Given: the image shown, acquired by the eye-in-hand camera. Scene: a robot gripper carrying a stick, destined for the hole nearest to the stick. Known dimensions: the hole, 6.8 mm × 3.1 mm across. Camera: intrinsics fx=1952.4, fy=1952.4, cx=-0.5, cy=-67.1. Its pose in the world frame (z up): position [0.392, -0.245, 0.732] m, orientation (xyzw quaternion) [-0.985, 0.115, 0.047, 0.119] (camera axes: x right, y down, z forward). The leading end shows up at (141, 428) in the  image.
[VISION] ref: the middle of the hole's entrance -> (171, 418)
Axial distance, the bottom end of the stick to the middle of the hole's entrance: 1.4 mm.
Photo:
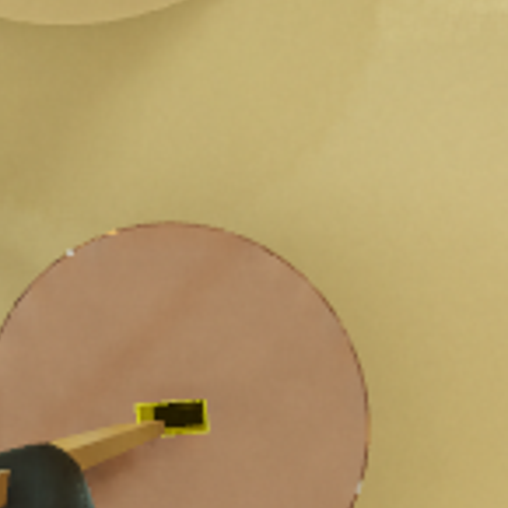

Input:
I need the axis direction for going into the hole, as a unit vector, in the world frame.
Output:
[0.00, 0.00, -1.00]
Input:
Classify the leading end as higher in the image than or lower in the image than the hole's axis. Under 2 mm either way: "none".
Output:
none
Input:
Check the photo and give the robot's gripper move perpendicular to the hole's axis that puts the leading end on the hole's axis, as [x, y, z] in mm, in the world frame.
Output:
[3.2, 0.3, 0.0]
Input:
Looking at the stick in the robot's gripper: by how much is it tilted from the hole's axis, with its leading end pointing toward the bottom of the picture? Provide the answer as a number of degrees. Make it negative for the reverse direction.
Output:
0
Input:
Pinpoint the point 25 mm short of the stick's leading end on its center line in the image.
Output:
(124, 434)
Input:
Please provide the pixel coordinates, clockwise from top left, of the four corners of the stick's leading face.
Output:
(118, 424), (163, 419), (164, 432), (120, 436)
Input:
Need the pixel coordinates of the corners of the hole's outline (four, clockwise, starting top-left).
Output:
(137, 405), (203, 400), (206, 431), (140, 436)
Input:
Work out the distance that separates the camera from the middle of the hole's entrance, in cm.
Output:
21.0 cm
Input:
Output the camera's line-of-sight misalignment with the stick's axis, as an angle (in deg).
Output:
4
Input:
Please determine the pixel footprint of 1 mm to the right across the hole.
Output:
9.6
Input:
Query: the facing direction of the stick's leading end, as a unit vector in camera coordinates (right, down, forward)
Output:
[0.13, 0.22, 0.97]
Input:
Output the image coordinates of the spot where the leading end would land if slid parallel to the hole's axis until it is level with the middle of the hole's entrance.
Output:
(142, 428)
